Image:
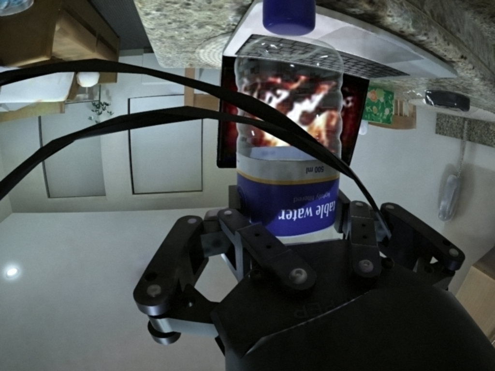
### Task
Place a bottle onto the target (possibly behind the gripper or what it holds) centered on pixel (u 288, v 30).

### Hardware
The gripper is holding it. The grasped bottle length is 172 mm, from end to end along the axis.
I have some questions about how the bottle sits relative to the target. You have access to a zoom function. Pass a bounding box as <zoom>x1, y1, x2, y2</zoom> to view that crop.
<zoom>170, 0, 400, 230</zoom>
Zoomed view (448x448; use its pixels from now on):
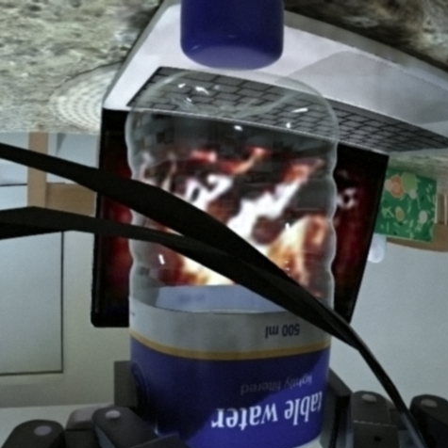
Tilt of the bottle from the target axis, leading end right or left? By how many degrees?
left, 3.4°
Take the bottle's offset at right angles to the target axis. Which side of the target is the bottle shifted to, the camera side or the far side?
The far side, 8.6 mm.
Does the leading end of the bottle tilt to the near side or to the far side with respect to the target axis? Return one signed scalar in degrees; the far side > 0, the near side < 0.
0.6
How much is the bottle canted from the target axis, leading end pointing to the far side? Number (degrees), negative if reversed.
0.6
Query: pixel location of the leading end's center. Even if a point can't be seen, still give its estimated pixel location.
[228, 91]
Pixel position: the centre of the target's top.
[231, 59]
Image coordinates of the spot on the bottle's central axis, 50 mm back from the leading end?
[230, 245]
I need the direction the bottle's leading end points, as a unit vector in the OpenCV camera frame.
[-0.01, -0.96, -0.28]
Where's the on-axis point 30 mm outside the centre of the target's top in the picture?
[227, 153]
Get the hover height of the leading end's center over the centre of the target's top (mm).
8.1 mm
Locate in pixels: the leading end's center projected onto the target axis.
[230, 83]
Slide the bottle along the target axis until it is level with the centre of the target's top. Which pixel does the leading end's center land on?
[229, 68]
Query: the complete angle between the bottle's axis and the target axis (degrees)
3.5°
